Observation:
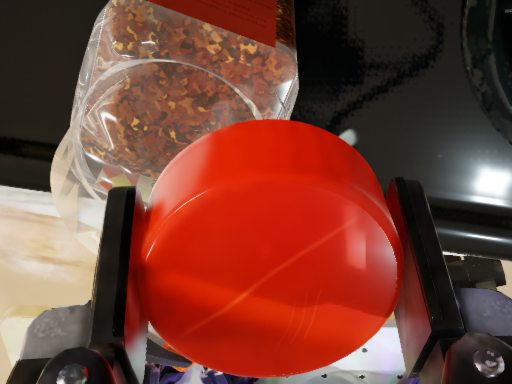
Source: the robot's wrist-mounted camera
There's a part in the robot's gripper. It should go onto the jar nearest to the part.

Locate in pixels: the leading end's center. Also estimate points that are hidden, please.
(265, 227)

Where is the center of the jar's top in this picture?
(156, 197)

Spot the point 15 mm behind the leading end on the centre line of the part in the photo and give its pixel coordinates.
(271, 268)

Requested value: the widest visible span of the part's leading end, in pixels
239

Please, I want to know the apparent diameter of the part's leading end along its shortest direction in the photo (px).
194

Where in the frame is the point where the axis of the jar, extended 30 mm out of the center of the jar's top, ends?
(131, 283)

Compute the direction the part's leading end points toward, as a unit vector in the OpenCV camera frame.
[-0.06, -0.54, 0.84]

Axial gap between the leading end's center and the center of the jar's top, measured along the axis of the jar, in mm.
4.5 mm

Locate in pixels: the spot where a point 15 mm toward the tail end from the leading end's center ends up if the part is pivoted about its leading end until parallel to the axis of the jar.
(264, 269)

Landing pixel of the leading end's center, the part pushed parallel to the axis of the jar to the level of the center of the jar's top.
(266, 215)

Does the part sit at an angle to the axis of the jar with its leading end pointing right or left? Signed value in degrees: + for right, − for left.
-4.9

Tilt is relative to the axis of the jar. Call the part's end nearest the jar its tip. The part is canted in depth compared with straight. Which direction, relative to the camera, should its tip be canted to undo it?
Toward the camera

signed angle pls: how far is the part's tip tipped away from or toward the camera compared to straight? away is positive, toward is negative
+2.0°

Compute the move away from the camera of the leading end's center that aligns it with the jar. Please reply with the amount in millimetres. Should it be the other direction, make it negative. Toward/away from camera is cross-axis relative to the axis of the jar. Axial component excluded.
-0.3

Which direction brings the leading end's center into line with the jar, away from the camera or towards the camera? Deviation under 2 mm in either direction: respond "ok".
ok
